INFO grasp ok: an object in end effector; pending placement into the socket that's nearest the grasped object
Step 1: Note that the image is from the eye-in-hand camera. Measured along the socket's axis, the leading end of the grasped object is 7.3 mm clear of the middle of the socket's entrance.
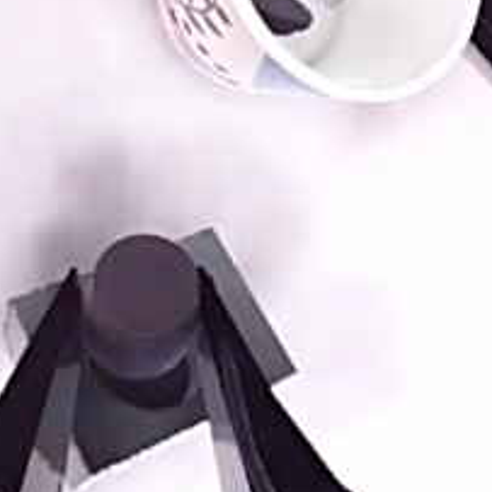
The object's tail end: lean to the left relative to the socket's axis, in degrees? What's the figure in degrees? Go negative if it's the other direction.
8
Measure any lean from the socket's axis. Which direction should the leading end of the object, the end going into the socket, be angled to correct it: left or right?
left
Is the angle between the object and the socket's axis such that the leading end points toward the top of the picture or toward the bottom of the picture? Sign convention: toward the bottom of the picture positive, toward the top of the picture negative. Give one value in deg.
-9
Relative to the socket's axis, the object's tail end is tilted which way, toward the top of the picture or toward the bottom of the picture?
Down
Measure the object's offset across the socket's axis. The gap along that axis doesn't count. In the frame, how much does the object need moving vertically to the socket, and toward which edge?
3.6 mm, toward the bottom edge
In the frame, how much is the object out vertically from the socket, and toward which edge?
3.6 mm, toward the top edge
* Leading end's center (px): [136, 322]
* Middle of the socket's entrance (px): [150, 347]
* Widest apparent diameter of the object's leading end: 115 px
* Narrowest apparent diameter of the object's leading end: 111 px
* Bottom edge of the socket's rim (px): [149, 409]
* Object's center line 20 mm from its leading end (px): [141, 302]
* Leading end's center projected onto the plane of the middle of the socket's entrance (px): [130, 332]
